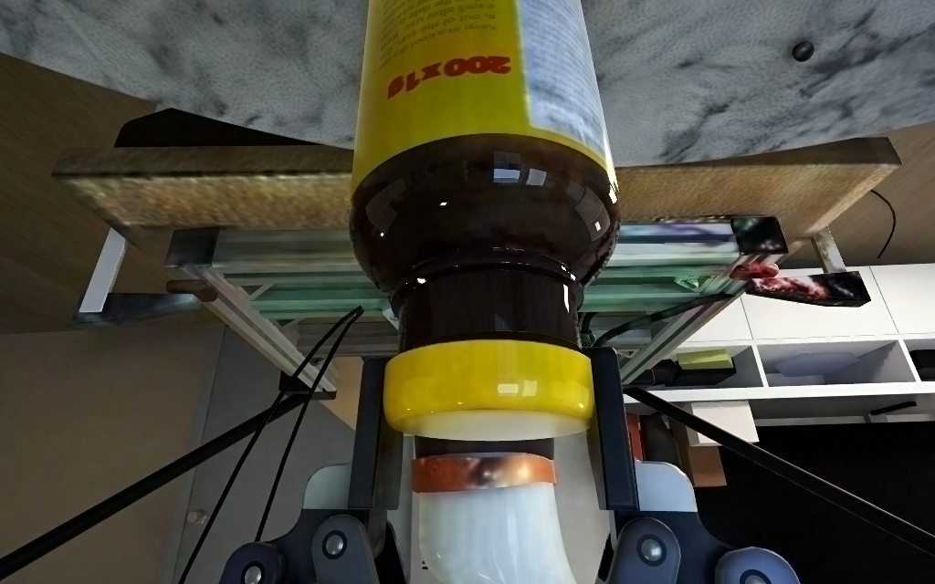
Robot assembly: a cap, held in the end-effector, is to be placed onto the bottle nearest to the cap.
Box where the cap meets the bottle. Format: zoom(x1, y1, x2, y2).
zoom(320, 224, 680, 584)
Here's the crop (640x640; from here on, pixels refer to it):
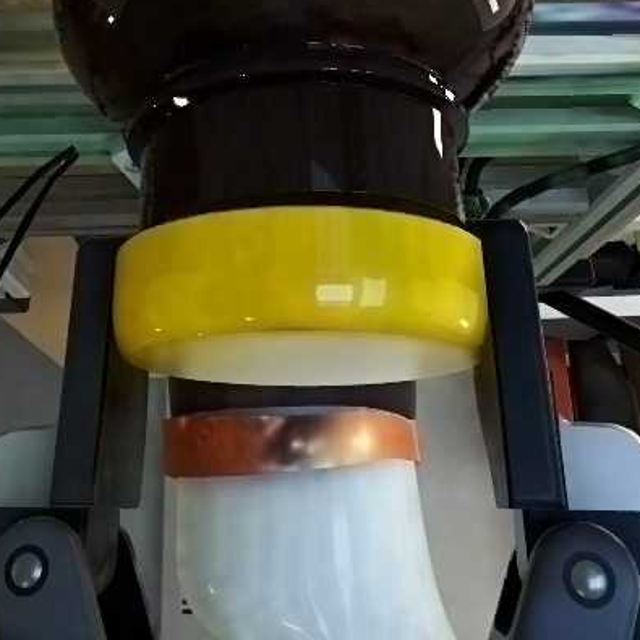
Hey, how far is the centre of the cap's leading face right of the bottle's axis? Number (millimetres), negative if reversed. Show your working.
Leading end at (301, 264), bottle at (301, 249)
Gap along the axis ≈ 1.2 mm
Pushed straight on, it lands at (300, 256)
Its miss has a component of 0.8 px left
Scale that way ≈ 6.54 px/mm
Offset = 0.8 / 6.54 = 0.1 mm
=> -0.1
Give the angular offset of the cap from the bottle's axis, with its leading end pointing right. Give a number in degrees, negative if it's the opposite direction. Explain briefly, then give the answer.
Leading end at (301, 264)
10 mm back along its center line: (302, 329)
If it were straight, that would be at (304, 329)
The difference has a component of 2.1 px left
At about 6.7 px/mm, that's 2.1 / 6.7 = 0.3 mm
Its back end leans asin(0.3 / 10) = 2° that way, so its leading end points right
=> 2
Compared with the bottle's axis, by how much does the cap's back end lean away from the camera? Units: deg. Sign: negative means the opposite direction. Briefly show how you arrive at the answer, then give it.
If it were straight, the cap would be seen about 75° from end-on
It's seen about 75° from end-on
Its back end leans 75 - 75 = 0°
=> 0
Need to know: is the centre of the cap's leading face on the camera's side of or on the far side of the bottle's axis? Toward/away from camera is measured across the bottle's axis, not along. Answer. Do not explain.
Far side
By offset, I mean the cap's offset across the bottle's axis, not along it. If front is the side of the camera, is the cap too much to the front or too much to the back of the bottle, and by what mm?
Too much to the back, 3.9 mm.
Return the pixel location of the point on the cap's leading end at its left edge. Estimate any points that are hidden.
(120, 265)
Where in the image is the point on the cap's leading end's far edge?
(303, 304)
